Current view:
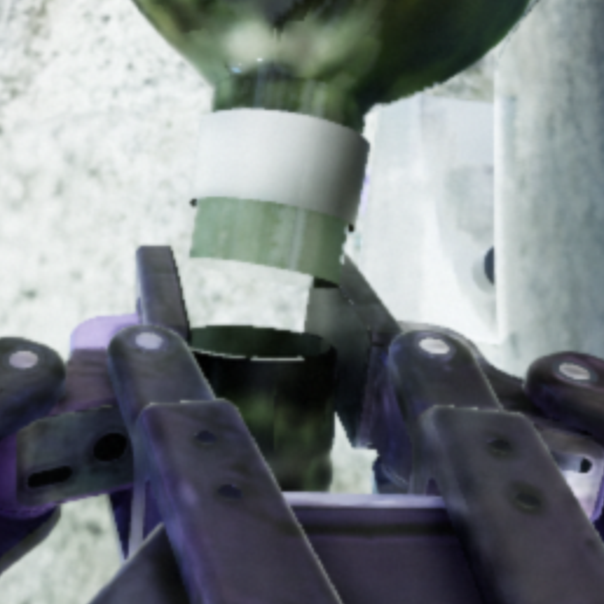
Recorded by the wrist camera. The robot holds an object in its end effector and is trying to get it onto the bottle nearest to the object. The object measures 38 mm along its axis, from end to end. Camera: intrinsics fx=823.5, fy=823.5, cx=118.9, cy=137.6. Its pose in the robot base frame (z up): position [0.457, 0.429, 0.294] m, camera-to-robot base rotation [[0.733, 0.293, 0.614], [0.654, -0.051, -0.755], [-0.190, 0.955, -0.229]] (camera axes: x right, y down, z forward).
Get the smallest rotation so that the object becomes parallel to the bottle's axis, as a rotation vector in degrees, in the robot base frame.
[-3, -14, 0]
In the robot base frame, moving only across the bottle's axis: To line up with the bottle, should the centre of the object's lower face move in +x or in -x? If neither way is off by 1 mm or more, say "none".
-x
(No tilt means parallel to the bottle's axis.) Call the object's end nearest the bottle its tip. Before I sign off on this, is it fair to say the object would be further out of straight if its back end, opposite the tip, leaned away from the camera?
Yes
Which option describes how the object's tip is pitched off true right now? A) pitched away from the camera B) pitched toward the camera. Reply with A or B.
B
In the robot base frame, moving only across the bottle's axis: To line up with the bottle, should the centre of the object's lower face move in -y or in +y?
+y
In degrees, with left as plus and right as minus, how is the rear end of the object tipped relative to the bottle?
-7°
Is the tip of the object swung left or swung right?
It's swung left.
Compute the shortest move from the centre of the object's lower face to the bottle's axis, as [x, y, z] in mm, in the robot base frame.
[-4.4, 3.8, 0.0]
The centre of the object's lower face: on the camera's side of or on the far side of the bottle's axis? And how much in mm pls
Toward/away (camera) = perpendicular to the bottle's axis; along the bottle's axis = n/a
Unclear from this view: probably between 0 mm and 18 mm to the far side. I'd look again from closer, or from another side.
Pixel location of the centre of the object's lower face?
[251, 340]
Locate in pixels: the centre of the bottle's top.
[262, 273]
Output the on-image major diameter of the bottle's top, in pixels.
155
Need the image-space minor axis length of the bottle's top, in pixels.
16
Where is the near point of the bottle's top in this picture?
[263, 265]
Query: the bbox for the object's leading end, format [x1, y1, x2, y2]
[168, 324, 336, 360]
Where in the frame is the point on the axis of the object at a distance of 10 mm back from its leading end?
[249, 395]
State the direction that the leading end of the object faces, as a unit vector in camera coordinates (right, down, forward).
[0.04, -1.00, 0.03]
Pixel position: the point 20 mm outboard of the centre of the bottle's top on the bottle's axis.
[245, 387]
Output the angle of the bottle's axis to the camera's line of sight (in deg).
84
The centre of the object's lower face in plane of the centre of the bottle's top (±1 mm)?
No
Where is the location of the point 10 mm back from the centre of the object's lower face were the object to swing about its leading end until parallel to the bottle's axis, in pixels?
[242, 396]
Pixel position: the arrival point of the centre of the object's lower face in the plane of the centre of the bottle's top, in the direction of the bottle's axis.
[260, 276]
